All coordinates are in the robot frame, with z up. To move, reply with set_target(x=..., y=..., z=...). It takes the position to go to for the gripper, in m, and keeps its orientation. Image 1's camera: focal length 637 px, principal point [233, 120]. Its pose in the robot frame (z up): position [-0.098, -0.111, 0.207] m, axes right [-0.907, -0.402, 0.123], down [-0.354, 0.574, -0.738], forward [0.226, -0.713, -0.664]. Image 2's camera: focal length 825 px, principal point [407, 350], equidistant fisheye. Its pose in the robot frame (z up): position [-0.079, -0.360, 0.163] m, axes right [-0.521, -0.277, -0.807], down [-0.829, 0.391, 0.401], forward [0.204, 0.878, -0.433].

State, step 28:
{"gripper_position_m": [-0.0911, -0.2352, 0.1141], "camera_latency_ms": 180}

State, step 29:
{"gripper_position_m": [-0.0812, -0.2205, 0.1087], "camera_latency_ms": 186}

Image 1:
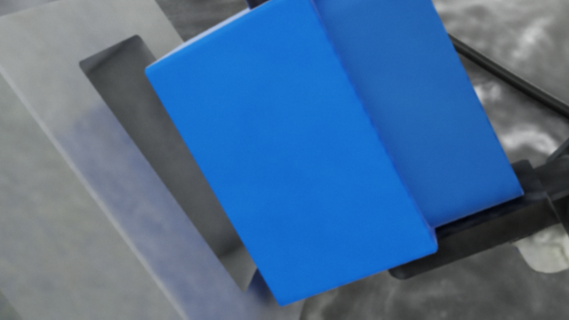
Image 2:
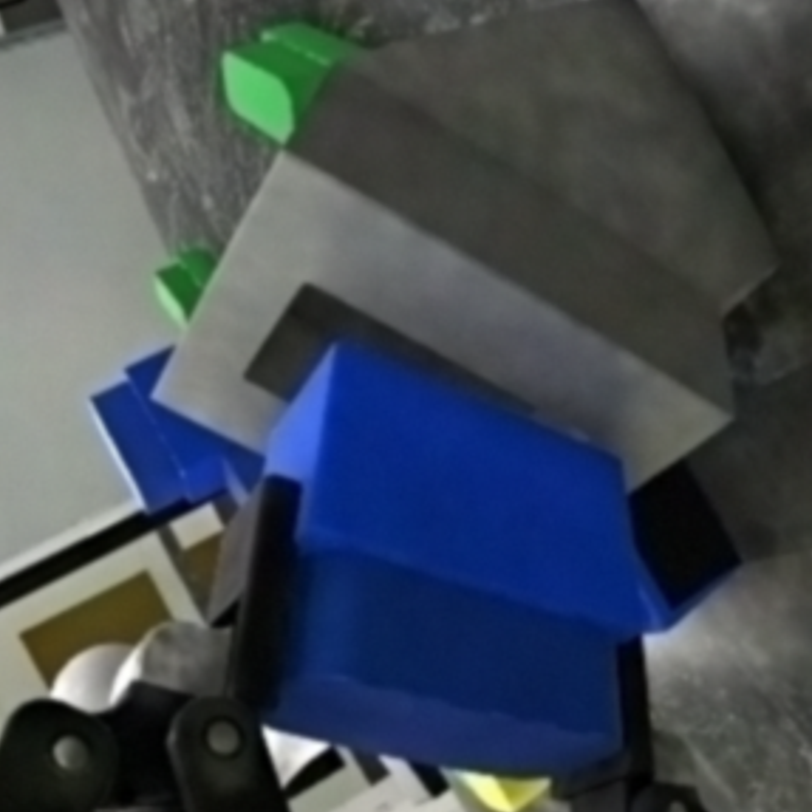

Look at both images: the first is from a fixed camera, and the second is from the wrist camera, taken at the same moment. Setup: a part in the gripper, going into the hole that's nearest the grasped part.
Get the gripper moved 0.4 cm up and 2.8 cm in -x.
set_target(x=-0.1092, y=-0.2205, z=0.1127)
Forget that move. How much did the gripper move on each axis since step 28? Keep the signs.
[0.0099, 0.0147, -0.0054]
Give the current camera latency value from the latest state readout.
186 ms
